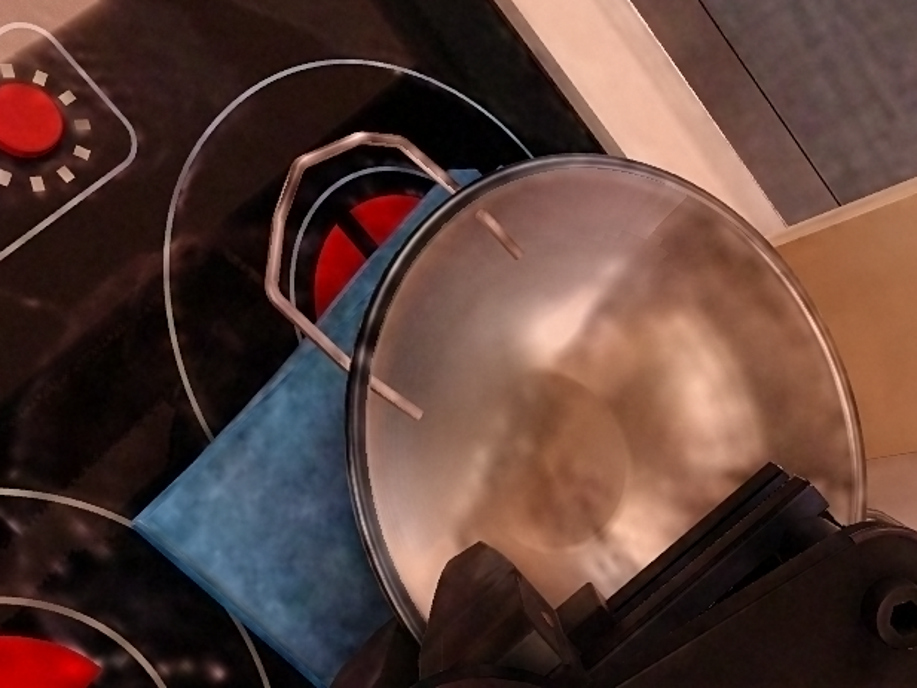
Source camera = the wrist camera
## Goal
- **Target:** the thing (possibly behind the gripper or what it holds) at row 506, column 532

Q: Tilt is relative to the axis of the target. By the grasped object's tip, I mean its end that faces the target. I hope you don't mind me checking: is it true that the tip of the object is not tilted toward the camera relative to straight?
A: Yes
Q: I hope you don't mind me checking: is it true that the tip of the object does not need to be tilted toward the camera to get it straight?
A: No
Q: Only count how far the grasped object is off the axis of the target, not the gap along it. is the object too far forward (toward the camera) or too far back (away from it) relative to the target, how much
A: too far forward, 2 mm
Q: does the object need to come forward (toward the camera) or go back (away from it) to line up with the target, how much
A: back, 2 mm
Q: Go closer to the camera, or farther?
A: Farther.
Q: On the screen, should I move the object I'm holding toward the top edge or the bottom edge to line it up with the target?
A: bottom
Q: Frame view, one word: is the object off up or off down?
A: up
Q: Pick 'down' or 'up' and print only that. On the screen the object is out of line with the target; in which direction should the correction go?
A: down
